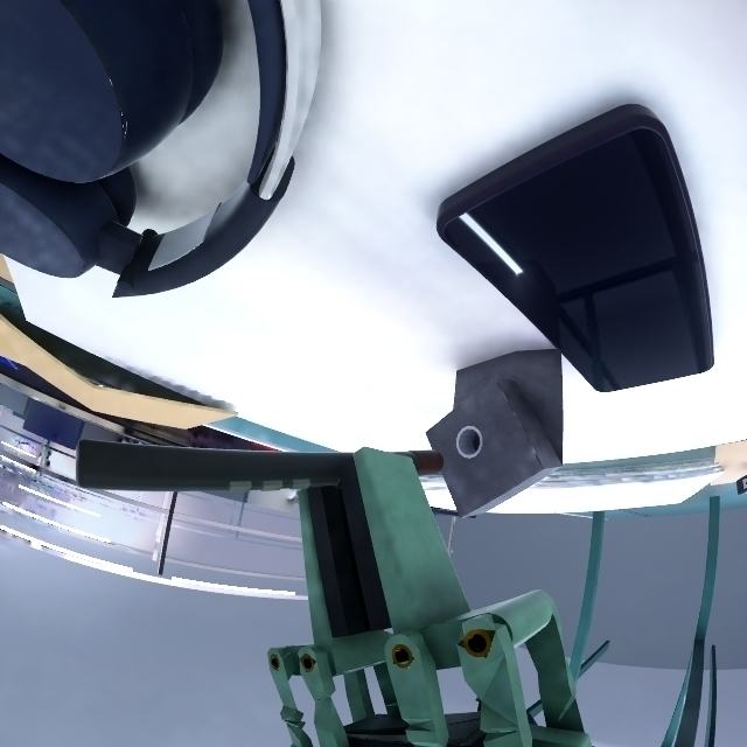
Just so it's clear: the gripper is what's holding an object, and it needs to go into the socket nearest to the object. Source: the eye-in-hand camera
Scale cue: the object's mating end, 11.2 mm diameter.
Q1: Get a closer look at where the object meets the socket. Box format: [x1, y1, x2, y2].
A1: [370, 410, 490, 530]
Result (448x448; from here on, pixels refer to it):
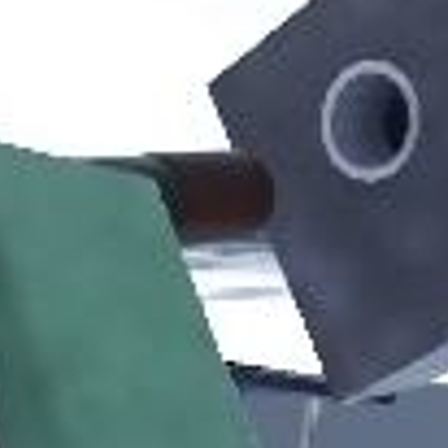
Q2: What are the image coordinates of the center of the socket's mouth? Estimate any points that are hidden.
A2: (369, 120)
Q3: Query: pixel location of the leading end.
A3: (240, 195)
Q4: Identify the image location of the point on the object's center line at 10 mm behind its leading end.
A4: (194, 198)
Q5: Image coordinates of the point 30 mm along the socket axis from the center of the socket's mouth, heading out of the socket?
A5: (221, 114)
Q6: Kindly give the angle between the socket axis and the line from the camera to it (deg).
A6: 36°
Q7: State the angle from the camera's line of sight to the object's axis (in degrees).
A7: 31°
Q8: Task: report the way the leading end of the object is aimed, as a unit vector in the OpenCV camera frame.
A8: [0.65, 0.15, 0.74]
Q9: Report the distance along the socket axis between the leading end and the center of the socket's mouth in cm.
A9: 2.70 cm
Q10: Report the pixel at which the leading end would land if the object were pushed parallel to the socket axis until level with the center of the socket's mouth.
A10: (371, 191)
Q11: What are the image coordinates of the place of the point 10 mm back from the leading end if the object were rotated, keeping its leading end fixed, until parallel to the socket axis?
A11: (182, 195)
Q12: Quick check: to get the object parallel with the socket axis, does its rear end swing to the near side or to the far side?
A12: Far side
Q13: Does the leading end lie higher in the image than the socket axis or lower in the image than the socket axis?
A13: Lower
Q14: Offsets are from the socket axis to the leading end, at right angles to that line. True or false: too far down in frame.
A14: True
